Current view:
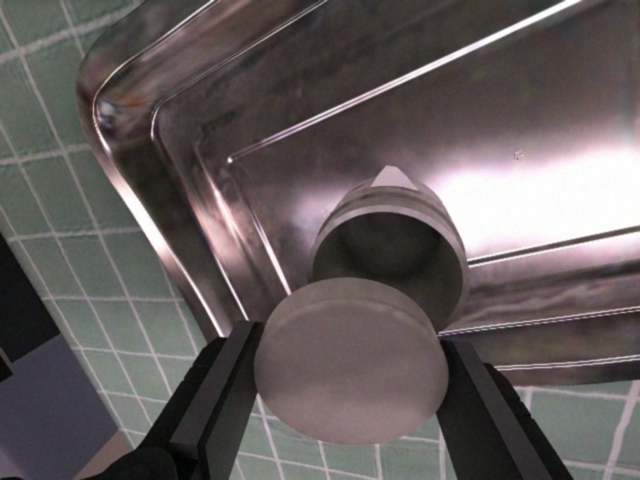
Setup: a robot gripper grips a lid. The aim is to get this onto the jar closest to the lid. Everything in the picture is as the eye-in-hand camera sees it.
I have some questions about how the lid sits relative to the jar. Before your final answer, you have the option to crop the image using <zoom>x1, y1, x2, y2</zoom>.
<zoom>240, 130, 570, 460</zoom>
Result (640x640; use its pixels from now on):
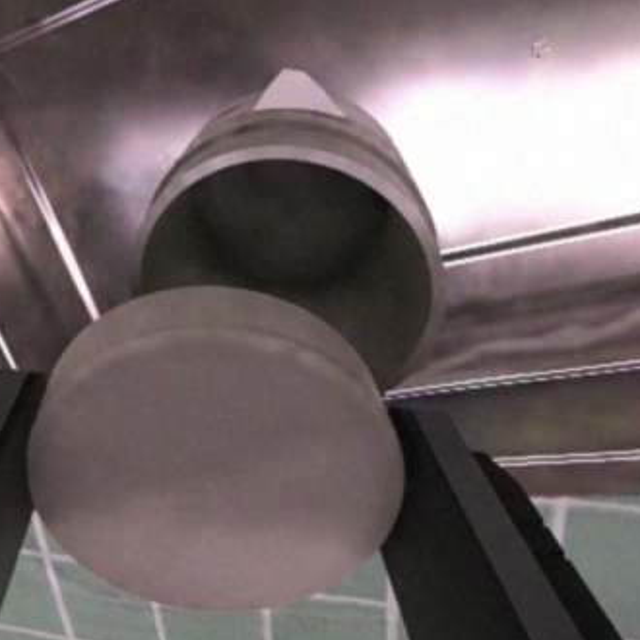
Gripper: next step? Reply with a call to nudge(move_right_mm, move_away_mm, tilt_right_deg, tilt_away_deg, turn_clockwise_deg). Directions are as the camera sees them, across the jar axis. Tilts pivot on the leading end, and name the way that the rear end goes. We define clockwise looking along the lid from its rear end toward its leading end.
nudge(6.4, -23.7, -10, 1, 0)
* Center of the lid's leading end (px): (208, 430)
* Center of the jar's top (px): (276, 295)
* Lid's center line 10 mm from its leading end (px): (209, 482)
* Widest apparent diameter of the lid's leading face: 337 px
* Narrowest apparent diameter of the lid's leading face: 260 px
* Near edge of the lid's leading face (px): (231, 285)
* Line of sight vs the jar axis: 30°
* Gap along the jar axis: 5.7 mm
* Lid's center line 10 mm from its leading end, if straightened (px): (197, 481)
